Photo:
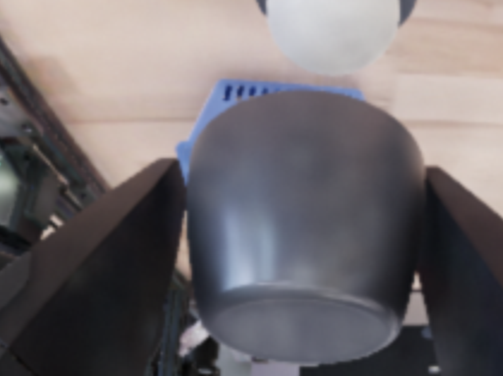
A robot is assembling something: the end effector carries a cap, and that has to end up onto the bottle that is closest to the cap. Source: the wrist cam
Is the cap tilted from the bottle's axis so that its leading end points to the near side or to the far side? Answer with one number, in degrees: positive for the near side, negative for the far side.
-11
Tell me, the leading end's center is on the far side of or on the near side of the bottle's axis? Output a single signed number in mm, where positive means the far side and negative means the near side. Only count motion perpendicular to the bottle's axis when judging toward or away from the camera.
1
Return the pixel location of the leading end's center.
(306, 181)
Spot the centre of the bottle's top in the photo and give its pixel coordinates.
(331, 55)
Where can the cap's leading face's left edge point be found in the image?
(191, 178)
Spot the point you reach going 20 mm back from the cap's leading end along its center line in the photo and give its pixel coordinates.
(303, 273)
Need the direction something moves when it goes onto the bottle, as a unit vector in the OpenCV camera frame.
[0.05, -0.88, 0.47]
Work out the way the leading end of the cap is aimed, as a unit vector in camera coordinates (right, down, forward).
[0.03, -0.78, 0.63]
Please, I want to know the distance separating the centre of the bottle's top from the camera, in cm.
11.0 cm
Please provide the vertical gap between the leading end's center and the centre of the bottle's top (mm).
33
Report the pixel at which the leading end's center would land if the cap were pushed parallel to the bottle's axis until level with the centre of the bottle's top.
(313, 56)
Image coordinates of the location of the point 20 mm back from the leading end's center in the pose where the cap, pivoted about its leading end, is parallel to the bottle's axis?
(300, 281)
